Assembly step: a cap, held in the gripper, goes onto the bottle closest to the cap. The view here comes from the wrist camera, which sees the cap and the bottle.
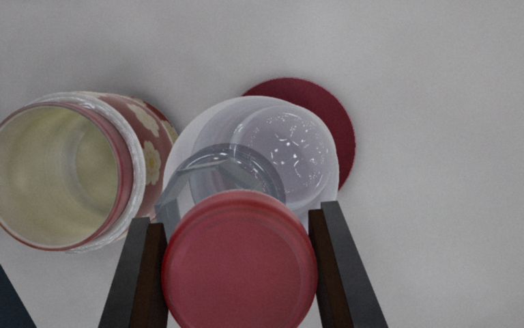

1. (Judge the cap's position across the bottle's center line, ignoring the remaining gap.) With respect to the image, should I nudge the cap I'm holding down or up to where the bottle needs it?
up
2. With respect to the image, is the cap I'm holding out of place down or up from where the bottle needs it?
down
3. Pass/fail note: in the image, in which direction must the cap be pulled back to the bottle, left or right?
Left
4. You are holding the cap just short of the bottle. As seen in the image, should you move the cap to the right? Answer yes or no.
No
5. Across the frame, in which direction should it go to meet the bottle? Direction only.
left
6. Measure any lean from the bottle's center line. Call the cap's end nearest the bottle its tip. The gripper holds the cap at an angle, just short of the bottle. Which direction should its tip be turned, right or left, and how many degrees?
Right, 10 degrees
